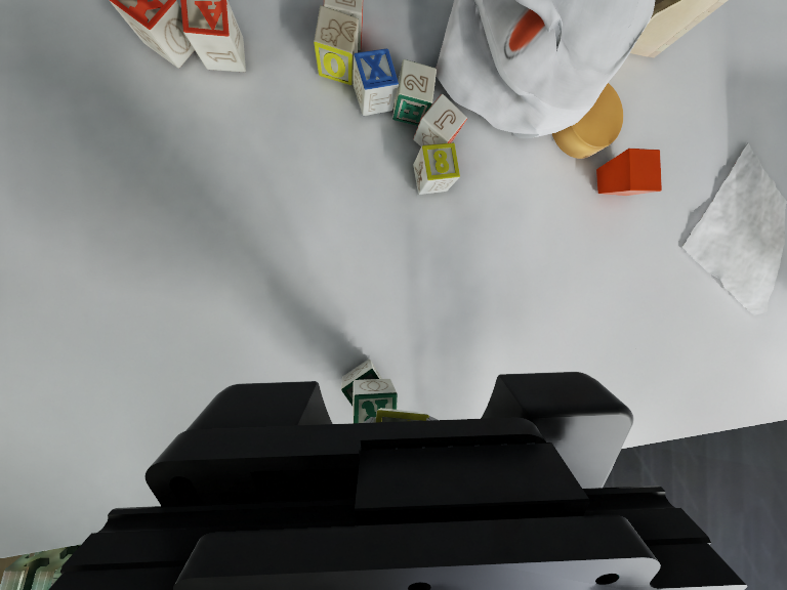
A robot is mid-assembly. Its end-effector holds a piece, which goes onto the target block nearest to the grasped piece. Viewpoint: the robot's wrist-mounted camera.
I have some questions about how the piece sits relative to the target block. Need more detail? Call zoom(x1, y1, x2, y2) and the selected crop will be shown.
zoom(340, 350, 480, 490)
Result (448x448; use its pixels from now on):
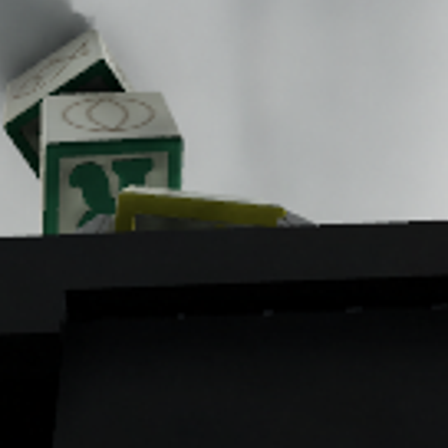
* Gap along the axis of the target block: 11.8 mm

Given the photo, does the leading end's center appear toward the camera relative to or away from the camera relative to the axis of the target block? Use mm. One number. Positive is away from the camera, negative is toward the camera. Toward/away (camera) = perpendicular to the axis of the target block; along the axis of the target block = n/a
11.9

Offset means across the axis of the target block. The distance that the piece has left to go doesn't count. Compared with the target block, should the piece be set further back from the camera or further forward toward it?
Further forward
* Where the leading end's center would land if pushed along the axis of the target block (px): (180, 242)
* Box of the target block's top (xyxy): [40, 135, 185, 285]
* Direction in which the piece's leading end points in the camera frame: [0.00, 0.40, 0.92]
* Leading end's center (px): (191, 273)

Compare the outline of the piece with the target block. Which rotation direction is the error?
Clockwise
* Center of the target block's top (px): (113, 209)

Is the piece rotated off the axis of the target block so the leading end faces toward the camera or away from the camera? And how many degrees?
Away, 25.5°

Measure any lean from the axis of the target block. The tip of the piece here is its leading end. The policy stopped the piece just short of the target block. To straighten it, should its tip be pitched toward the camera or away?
Its tip should be pitched toward the camera.
